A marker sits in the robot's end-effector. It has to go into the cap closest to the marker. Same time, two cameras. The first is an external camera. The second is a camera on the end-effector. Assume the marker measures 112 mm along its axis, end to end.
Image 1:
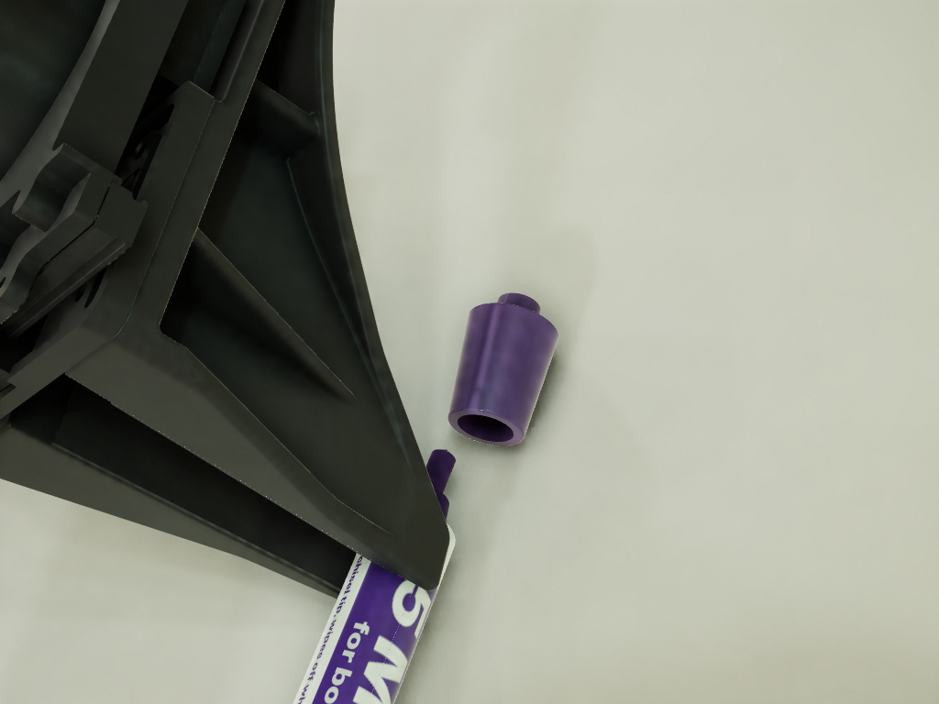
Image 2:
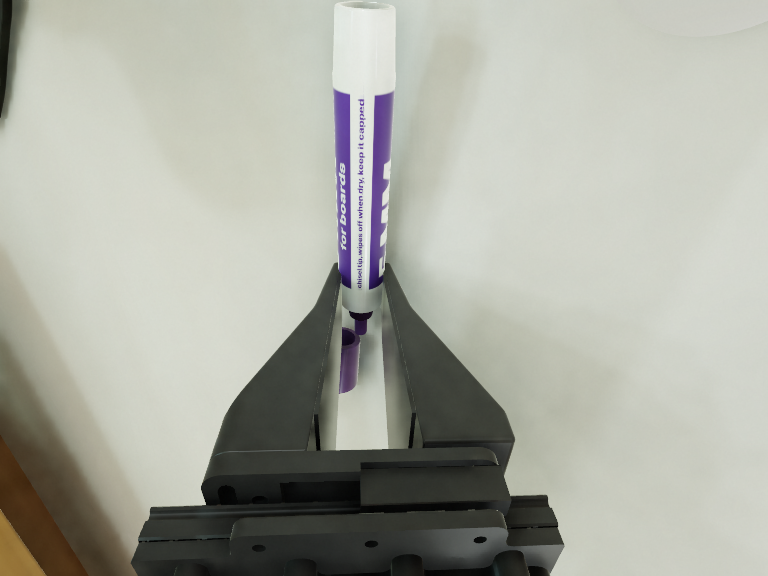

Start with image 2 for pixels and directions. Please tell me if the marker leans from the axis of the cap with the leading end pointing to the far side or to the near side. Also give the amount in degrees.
Far side, 11 degrees

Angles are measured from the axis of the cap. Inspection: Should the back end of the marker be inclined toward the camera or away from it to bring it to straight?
The back end should be inclined 11° away from the camera.

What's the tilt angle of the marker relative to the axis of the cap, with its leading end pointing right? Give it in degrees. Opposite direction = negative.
6

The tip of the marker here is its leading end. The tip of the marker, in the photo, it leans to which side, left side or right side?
right

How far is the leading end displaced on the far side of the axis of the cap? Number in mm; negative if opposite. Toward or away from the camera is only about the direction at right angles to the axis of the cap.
-2.4

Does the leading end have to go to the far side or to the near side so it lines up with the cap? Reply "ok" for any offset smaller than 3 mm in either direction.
ok
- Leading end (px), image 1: [446, 449]
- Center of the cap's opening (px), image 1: [485, 428]
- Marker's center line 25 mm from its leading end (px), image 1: [404, 553]
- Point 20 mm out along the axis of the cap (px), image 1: [459, 522]
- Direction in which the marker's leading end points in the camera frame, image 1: [0.31, -0.74, 0.60]
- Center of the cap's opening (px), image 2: [342, 337]
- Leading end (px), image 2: [360, 334]
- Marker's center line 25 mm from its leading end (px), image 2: [361, 286]
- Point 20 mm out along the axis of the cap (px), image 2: [347, 296]
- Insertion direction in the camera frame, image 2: [-0.15, 0.86, 0.49]
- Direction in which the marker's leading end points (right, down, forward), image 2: [-0.04, 0.77, 0.64]
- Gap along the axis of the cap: 4.5 mm
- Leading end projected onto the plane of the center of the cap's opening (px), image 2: [359, 343]
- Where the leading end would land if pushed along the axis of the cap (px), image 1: [452, 429]
